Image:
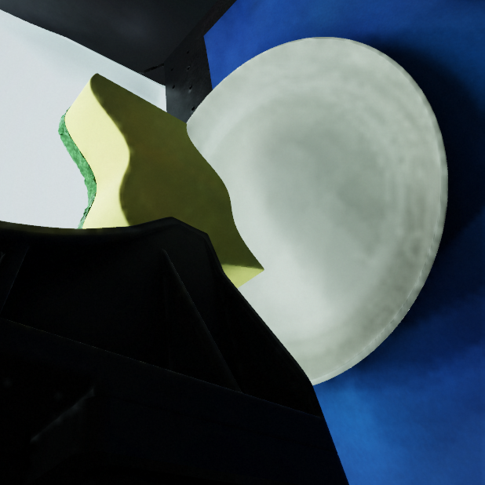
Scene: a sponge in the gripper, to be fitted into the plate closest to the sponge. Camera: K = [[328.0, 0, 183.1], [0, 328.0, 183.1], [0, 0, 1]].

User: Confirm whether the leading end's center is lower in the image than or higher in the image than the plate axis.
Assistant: lower
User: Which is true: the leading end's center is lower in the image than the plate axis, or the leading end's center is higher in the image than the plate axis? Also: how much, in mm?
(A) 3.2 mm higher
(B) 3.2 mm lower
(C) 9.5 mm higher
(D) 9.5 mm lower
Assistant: D
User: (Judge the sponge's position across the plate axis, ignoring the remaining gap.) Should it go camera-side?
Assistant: No.
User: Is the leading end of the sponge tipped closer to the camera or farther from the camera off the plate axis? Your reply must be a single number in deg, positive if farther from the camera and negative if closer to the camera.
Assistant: +8
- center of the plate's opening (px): (241, 195)
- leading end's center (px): (207, 201)
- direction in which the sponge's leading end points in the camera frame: [0.69, 0.26, 0.67]
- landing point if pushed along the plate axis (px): (239, 212)
